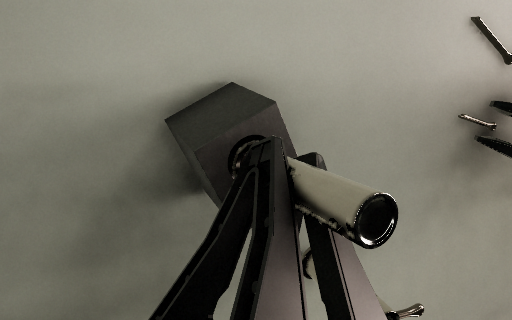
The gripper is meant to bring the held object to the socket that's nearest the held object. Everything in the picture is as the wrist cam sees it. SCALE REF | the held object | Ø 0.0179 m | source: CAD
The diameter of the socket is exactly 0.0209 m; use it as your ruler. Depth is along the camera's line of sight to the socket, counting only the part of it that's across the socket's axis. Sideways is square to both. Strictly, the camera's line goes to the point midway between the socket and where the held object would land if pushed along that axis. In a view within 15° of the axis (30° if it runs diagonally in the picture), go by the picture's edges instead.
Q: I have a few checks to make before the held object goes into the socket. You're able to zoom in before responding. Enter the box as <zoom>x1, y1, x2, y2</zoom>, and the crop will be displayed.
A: <zoom>150, 60, 400, 310</zoom>
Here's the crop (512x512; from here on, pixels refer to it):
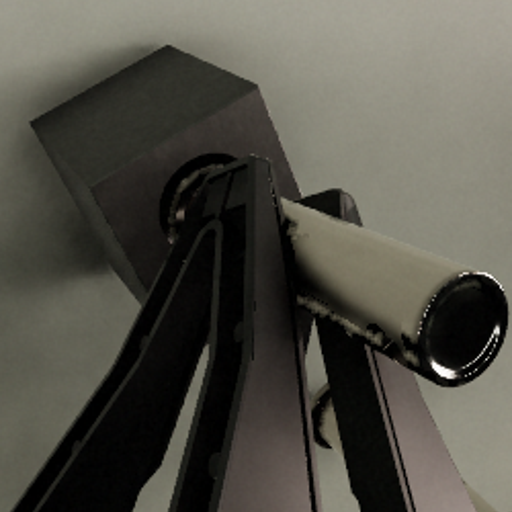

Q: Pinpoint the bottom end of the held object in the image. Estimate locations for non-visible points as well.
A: (211, 212)

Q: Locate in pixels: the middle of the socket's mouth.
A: (209, 205)

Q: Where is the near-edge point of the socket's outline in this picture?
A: (172, 174)

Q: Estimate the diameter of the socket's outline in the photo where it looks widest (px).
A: 108

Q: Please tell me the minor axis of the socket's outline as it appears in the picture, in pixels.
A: 92

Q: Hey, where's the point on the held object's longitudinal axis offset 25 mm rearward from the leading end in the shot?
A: (285, 247)

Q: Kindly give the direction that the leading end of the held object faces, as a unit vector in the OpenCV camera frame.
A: [-0.46, -0.20, 0.86]

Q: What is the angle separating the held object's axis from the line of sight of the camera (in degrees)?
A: 30

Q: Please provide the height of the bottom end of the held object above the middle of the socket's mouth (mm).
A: 8.1

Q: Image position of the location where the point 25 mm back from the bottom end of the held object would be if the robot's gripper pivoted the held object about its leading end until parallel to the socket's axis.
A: (277, 267)

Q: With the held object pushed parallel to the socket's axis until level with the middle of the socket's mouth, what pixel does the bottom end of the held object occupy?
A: (193, 198)

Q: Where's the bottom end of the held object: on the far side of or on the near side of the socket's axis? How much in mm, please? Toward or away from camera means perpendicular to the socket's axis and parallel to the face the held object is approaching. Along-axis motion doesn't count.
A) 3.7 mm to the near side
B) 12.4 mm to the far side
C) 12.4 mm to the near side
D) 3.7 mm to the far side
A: A

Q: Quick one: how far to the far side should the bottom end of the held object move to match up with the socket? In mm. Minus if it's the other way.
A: 3.7

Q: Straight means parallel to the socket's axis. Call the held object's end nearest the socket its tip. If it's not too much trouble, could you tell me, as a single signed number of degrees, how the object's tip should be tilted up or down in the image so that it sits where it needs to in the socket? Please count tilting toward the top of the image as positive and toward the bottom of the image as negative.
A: +7°

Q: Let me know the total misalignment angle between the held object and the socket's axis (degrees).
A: 8
